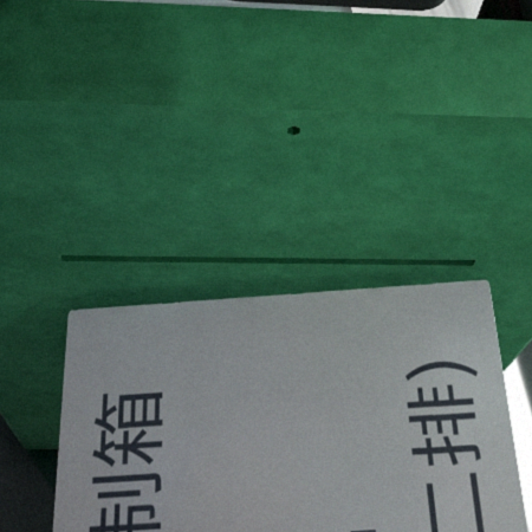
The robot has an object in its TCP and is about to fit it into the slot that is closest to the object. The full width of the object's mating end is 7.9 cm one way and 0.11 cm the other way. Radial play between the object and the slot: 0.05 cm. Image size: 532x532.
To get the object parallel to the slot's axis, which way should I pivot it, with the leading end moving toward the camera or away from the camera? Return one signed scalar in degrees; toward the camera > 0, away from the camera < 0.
-7
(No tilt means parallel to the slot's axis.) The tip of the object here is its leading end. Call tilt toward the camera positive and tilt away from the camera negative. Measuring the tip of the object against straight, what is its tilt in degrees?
+7°
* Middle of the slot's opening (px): (273, 260)
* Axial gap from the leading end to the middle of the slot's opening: 7.3 mm
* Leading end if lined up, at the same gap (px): (274, 294)
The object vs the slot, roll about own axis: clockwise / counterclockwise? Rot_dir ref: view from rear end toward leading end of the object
Counterclockwise
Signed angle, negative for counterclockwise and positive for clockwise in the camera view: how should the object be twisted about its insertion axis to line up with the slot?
11°
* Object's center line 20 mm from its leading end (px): (280, 400)
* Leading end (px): (275, 294)
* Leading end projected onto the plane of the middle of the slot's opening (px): (274, 260)
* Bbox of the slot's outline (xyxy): [58, 255, 476, 265]
